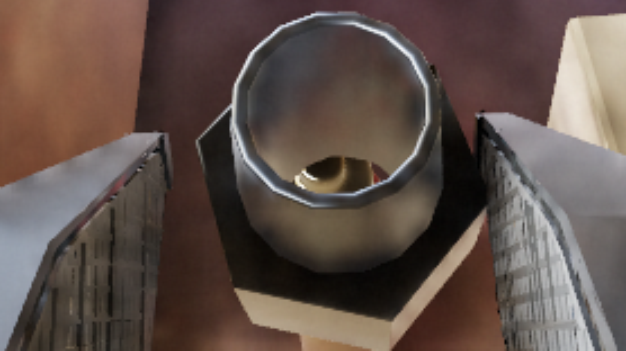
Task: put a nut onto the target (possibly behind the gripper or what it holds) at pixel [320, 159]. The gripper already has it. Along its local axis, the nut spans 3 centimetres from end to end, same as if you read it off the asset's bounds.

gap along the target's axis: 2.9 mm
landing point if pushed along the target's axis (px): [344, 235]
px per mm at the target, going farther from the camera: 8.3
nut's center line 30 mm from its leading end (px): [335, 103]
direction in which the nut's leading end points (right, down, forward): [0.03, 0.52, 0.85]
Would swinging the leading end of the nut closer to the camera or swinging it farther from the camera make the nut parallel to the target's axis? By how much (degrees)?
closer, 12.6°
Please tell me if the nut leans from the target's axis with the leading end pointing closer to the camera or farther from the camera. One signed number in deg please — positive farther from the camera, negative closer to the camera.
12.6
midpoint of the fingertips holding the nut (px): [337, 104]
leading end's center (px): [343, 221]
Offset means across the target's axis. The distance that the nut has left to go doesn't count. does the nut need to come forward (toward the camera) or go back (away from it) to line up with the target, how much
back, 8.9 mm
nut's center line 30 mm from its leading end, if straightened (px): [327, 24]
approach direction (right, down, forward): [0.05, 0.69, 0.72]
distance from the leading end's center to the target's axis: 9.1 mm
